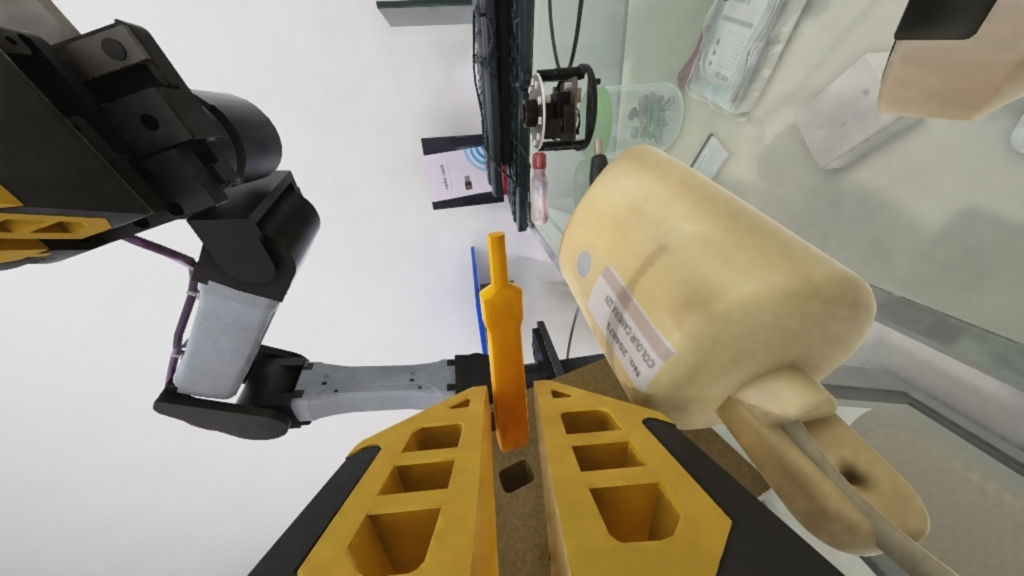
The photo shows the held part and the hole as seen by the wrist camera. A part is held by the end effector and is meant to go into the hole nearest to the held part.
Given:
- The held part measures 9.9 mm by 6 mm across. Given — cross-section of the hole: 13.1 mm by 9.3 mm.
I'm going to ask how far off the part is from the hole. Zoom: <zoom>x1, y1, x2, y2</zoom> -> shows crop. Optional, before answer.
<zoom>400, 300, 640, 540</zoom>
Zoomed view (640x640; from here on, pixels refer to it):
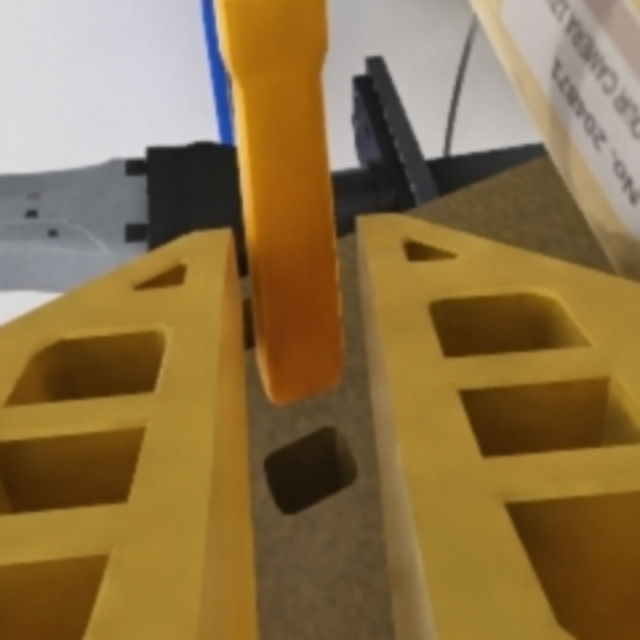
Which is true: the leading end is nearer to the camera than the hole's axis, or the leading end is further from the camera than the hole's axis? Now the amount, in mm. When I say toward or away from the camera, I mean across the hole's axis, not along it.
Nearer, 6 mm
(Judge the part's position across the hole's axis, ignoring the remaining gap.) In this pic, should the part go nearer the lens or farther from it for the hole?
Farther
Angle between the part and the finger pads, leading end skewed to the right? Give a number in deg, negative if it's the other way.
0.0
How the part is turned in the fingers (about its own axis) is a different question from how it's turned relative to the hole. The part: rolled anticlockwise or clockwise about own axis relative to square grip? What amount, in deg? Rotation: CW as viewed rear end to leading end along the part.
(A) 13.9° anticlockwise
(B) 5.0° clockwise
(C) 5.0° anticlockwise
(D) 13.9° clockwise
A
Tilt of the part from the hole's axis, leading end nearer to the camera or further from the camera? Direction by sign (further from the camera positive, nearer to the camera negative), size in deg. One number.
-3.1
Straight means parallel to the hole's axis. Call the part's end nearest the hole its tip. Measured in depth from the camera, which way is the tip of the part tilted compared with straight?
Toward the camera
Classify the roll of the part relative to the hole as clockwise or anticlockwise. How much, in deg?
Clockwise, 6.6°
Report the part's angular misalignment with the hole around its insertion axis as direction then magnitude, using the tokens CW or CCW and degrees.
CW 6.6
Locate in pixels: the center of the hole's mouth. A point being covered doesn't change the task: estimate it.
(310,468)
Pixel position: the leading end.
(302,378)
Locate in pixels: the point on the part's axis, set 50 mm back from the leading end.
(271,28)
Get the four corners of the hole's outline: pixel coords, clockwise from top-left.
(257,459), (336,421), (364,478), (281,521)
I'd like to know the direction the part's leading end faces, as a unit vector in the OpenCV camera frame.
[0.06, 0.86, 0.50]
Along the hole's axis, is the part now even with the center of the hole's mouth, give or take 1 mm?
No
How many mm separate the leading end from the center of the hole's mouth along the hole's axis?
34 mm
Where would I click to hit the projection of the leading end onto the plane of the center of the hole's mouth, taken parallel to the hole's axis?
(314,516)
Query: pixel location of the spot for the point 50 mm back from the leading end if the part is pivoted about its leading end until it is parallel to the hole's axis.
(273,47)
